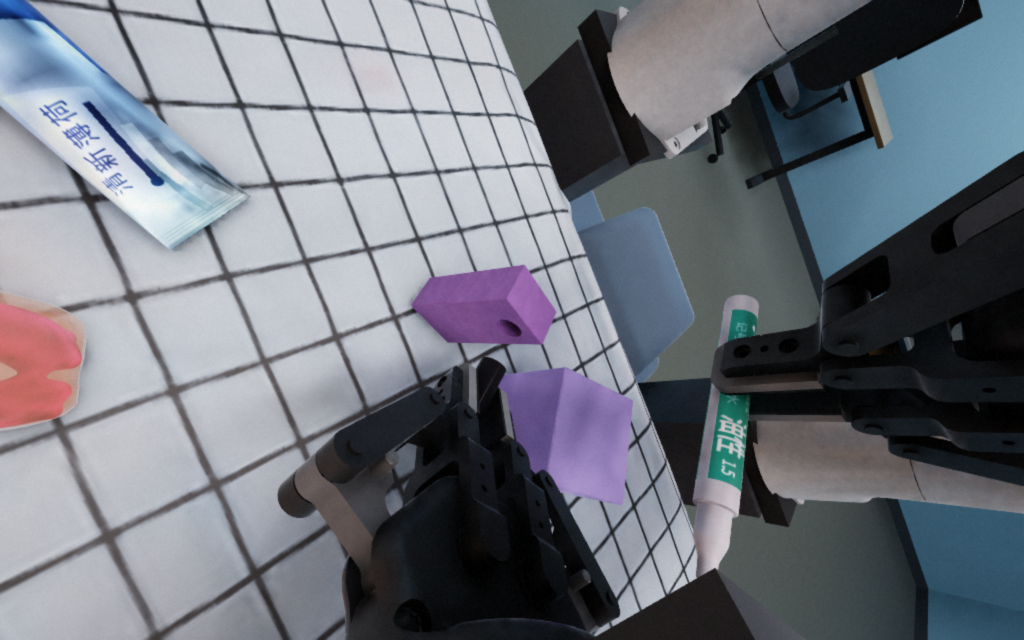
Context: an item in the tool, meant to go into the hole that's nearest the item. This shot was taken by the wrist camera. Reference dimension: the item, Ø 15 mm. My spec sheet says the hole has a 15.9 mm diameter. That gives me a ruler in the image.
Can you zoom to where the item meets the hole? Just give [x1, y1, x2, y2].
[440, 300, 560, 420]
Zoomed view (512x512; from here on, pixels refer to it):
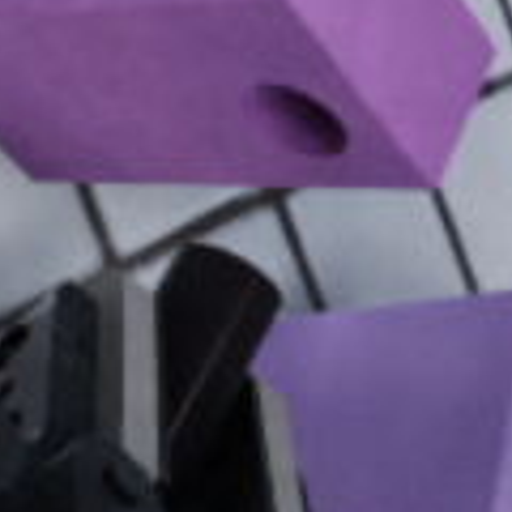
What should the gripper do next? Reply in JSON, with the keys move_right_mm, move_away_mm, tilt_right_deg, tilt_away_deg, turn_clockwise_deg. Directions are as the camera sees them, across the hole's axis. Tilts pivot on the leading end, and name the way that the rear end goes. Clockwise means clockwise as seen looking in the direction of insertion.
{"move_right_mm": -1.7, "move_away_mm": 4.4, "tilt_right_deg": 1, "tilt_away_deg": -1, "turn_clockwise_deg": 0}
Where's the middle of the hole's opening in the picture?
(292, 120)
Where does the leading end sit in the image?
(229, 276)
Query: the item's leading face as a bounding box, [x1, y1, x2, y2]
[175, 240, 283, 310]
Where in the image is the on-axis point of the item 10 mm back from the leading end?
(193, 344)
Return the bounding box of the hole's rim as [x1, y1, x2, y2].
[238, 83, 347, 157]
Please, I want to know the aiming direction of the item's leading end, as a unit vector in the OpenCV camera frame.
[0.41, -0.77, 0.49]
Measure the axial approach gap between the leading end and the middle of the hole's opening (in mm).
26.2
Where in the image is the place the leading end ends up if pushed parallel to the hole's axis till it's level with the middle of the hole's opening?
(311, 111)
